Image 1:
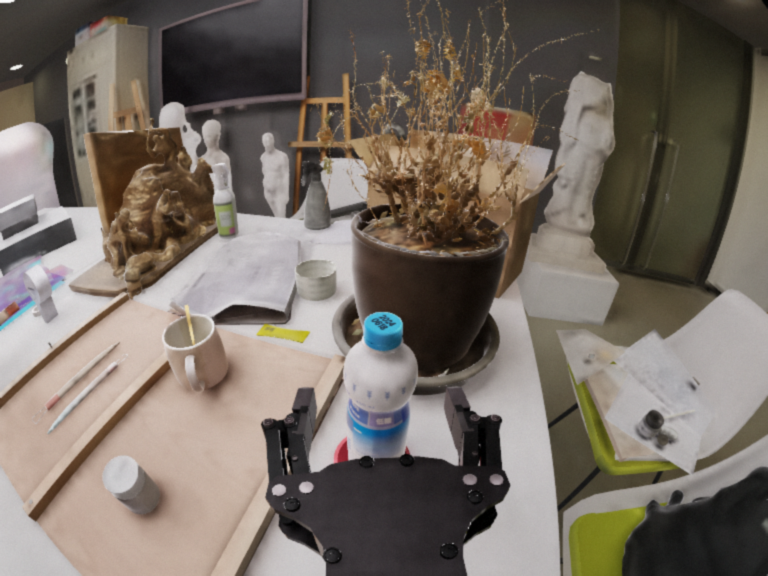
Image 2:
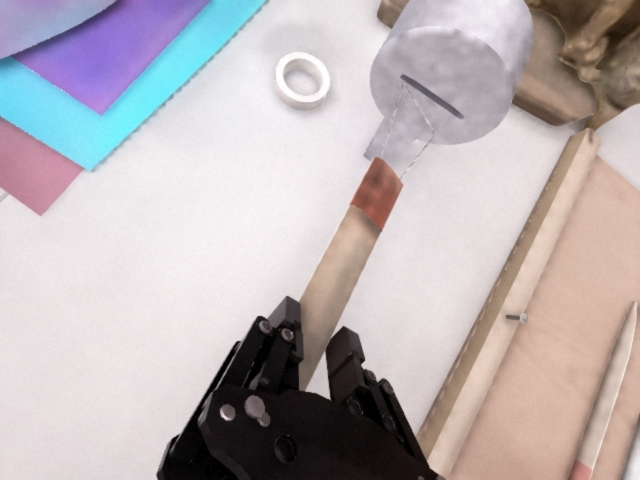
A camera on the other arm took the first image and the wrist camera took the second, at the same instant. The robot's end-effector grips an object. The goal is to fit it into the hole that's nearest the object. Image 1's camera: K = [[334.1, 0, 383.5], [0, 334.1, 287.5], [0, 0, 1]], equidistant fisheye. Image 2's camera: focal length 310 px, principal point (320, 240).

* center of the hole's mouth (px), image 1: (31, 289)
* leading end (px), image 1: (31, 293)
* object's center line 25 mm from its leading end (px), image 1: (24, 299)
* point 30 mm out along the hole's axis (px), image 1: (22, 295)
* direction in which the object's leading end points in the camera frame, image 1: [0.14, -0.51, 0.85]
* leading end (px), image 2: (421, 109)
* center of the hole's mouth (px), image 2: (433, 96)
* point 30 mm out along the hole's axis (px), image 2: (413, 136)
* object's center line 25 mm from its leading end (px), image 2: (405, 140)
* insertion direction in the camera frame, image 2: [0.46, -0.85, 0.26]
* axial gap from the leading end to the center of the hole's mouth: 3 mm
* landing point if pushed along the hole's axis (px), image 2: (422, 105)
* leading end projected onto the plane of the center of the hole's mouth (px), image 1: (32, 292)
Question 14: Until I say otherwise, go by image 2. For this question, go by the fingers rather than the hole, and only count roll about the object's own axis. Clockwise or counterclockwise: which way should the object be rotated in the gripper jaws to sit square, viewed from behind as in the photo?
Counterclockwise
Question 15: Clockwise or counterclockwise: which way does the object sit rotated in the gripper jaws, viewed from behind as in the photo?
Clockwise
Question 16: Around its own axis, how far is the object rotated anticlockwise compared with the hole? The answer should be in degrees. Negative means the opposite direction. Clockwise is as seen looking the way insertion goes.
-28.7
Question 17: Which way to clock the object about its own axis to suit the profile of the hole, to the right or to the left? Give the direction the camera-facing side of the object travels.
left
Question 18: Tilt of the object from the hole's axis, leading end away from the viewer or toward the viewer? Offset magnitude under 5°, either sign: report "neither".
neither
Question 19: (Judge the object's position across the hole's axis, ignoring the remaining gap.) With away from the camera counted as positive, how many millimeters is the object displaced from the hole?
9 mm
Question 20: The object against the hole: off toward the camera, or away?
away
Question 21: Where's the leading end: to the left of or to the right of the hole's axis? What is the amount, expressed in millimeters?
3 mm left
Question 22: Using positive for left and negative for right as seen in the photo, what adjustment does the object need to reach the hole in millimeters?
-3 mm
